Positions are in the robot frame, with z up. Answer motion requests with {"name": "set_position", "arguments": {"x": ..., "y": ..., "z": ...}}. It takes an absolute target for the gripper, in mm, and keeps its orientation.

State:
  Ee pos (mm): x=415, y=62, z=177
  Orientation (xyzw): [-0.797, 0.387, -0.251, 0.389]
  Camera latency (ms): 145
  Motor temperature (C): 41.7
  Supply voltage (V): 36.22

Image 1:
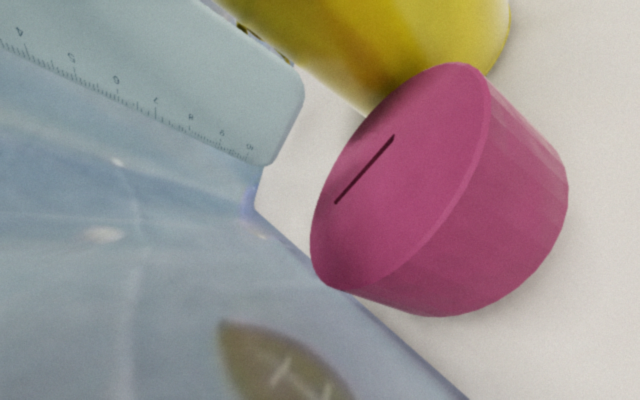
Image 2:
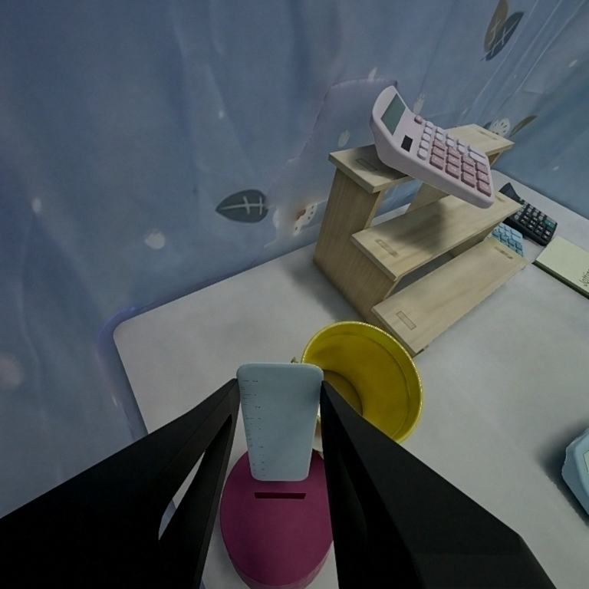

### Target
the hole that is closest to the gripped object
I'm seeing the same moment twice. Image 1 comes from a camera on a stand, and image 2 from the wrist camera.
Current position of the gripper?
x=415, y=62, z=177

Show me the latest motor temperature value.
41.7 C
